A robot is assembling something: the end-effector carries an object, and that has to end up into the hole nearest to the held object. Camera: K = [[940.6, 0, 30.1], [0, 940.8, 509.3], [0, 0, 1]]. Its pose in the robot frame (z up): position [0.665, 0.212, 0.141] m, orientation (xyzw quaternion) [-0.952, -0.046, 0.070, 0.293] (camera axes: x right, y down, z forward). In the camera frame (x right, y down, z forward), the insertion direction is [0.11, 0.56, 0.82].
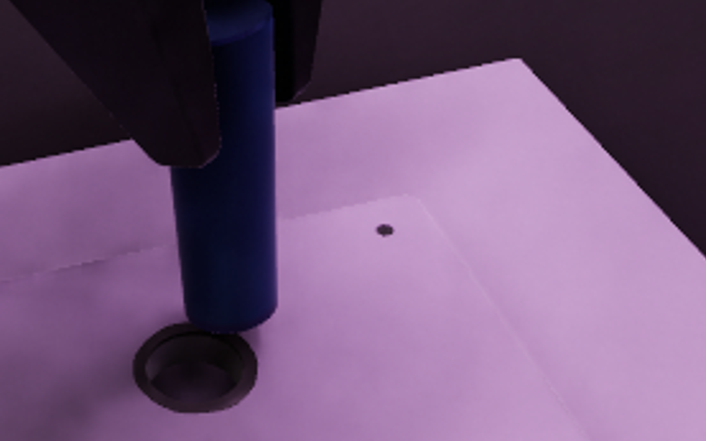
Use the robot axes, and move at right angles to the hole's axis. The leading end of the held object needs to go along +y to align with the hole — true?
no
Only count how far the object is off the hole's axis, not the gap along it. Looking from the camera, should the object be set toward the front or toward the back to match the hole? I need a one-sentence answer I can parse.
It should be set toward the front.
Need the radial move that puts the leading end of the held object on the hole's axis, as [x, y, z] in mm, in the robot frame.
[-5.8, -8.2, 0.0]
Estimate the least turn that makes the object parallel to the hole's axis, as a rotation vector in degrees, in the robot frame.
[6, 7, 0]
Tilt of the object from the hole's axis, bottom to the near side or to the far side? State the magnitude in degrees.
near side, 6 degrees
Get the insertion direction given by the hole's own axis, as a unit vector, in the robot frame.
[0.00, 0.00, -1.00]
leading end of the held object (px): (230, 306)
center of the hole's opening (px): (194, 366)
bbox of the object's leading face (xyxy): [184, 278, 278, 336]
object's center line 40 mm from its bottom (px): (216, 83)
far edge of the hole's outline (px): (197, 331)
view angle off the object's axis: 52 degrees
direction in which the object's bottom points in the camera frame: [0.21, 0.65, 0.73]
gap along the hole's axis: 7 mm
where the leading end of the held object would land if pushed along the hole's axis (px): (228, 333)
